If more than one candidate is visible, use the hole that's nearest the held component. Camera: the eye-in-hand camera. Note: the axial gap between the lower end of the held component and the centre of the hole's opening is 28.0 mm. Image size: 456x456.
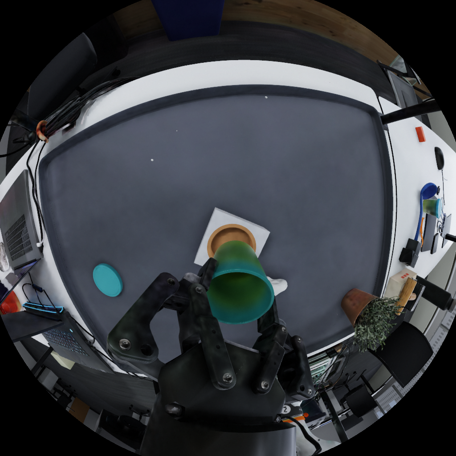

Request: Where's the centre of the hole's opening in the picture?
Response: [231, 248]

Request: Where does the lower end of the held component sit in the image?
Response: [235, 258]

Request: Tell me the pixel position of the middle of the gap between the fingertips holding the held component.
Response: [238, 279]

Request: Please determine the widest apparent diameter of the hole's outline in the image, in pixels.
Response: 43 px

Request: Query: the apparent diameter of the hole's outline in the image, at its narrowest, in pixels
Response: 40 px

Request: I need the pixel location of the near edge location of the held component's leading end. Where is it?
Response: [229, 240]

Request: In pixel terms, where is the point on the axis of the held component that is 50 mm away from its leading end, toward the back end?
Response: [235, 283]

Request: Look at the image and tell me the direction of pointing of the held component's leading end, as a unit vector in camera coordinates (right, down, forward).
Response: [0.02, -0.31, 0.95]

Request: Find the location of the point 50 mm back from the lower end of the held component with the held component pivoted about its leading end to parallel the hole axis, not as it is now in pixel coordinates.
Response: [240, 278]

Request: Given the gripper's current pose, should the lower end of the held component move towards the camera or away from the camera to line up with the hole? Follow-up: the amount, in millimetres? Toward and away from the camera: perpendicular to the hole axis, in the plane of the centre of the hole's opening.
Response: towards, 4.8 mm

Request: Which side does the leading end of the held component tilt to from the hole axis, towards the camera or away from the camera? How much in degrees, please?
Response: towards, 4.9°

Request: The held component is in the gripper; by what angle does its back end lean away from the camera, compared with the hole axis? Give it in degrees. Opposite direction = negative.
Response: 4.9
